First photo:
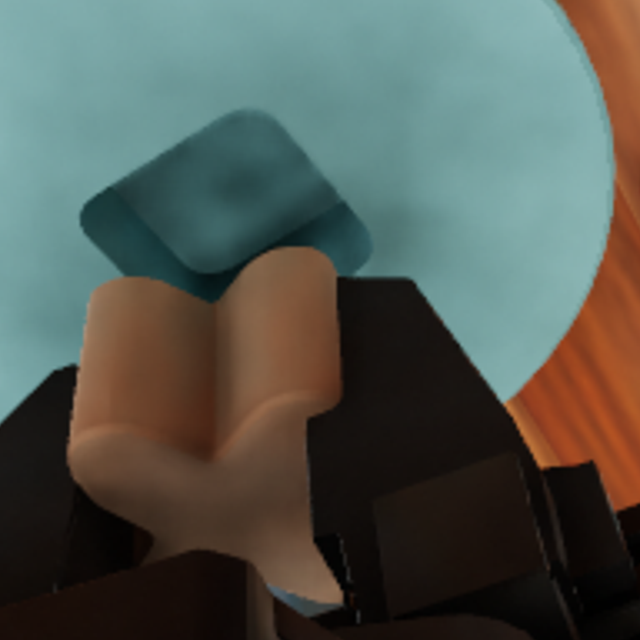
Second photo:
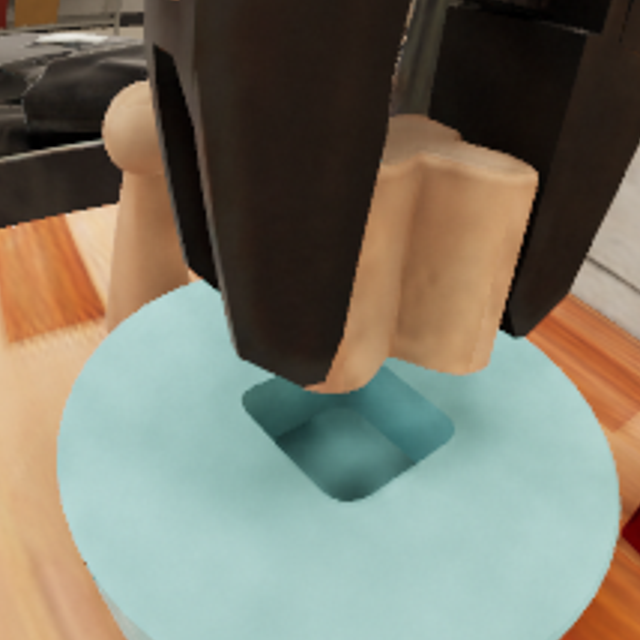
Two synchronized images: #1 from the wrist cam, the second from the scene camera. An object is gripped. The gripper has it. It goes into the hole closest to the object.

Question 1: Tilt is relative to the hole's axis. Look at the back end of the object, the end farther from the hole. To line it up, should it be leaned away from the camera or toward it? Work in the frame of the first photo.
Away

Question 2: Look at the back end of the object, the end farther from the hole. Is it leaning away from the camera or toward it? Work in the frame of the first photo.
Toward it

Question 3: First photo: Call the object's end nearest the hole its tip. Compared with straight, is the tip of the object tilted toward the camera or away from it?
The tip is tilted 5° away from the camera.

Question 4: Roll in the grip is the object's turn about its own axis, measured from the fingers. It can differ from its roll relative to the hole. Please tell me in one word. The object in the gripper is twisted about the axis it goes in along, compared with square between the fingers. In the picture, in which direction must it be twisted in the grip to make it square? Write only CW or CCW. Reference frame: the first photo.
CCW

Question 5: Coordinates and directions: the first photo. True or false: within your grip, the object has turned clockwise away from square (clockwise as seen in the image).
True

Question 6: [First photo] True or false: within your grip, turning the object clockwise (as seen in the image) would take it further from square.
True

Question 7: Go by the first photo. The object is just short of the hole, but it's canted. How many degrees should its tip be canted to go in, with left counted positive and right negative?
+2°

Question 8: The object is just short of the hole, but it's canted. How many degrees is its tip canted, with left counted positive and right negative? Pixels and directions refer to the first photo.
-2°

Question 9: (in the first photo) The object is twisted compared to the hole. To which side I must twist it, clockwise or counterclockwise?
Counterclockwise

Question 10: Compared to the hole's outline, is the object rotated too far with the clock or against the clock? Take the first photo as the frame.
with

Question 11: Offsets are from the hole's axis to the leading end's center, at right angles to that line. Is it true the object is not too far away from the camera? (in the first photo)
No
